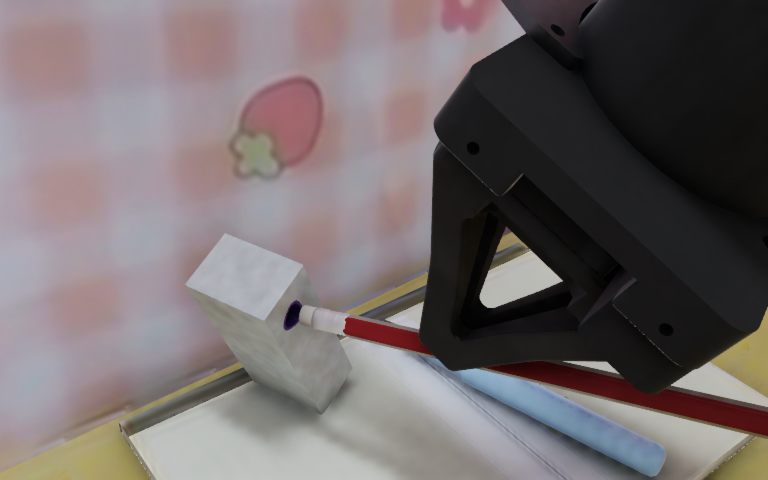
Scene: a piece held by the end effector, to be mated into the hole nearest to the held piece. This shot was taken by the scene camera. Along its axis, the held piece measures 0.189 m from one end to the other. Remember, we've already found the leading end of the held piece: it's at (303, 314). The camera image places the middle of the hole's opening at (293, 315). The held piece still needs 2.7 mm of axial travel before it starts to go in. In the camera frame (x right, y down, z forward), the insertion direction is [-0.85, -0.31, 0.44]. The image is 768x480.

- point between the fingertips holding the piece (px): (443, 344)
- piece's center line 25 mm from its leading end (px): (365, 329)
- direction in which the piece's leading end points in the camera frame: [-0.83, -0.13, 0.54]
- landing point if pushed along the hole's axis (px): (297, 312)

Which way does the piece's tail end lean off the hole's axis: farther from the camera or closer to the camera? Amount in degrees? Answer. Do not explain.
8.8° closer

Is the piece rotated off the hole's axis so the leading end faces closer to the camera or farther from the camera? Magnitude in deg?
8.8° farther

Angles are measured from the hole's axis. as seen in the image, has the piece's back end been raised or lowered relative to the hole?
it's been raised.

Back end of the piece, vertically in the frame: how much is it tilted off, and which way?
8.2°, up

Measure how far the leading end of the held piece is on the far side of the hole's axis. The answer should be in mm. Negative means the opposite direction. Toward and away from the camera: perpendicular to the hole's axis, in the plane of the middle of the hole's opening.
+2

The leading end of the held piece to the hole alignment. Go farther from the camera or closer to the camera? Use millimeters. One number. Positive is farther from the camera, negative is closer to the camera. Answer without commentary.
-2
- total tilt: 12.1°
